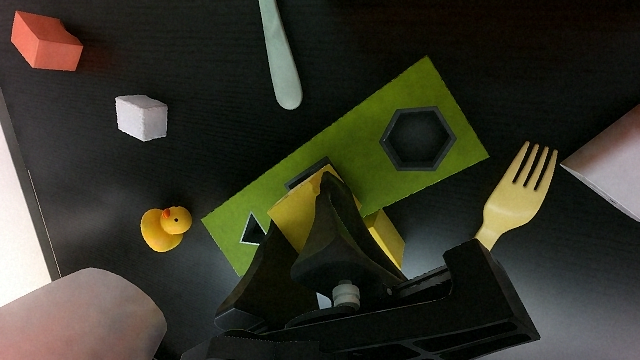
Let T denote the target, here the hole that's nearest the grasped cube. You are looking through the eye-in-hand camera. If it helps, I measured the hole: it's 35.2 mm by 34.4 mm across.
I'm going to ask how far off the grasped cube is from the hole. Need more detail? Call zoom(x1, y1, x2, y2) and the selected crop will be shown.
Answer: zoom(250, 130, 410, 290)
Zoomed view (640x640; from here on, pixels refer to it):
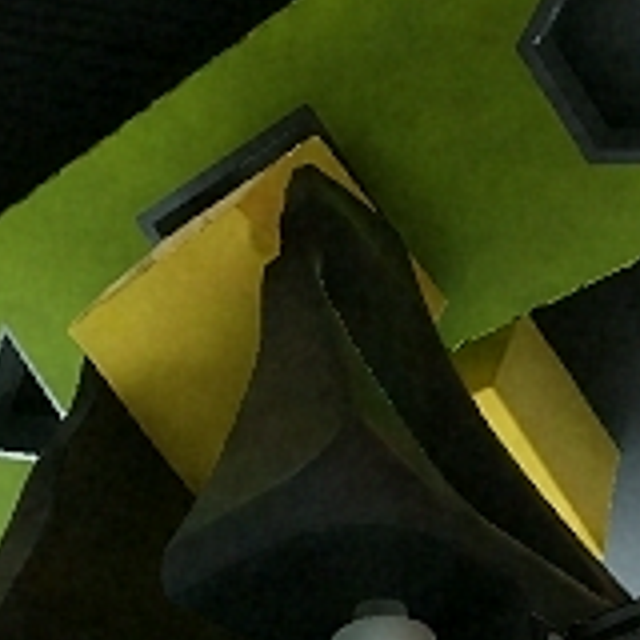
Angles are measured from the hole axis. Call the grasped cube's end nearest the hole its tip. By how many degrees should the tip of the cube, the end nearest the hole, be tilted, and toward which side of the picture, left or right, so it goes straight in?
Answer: 4° to the right
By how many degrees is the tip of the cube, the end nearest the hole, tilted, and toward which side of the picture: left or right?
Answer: 4° to the left
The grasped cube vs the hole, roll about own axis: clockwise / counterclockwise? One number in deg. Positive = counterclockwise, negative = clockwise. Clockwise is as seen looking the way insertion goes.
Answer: 2
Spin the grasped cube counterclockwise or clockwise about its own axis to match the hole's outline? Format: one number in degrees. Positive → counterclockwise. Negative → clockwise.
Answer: -2
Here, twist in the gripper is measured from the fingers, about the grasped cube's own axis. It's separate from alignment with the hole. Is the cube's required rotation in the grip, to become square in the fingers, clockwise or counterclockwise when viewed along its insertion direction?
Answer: Counterclockwise
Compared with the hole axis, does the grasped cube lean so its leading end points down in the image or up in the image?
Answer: up
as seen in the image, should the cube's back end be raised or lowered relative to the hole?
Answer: it should be raised.
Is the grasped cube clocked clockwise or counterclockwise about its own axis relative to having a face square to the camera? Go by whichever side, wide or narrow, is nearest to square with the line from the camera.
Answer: clockwise
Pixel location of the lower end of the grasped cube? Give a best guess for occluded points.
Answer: [301, 269]
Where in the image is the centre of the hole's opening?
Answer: [282, 262]
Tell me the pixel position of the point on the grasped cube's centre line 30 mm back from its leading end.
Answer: [237, 354]
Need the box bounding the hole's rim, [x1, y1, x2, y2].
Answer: [151, 120, 426, 389]
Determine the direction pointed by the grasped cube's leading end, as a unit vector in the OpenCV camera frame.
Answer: [0.30, -0.32, 0.90]
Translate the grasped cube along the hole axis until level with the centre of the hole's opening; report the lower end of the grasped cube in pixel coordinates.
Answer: [307, 262]
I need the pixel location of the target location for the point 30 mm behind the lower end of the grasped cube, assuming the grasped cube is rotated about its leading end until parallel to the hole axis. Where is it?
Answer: [222, 346]
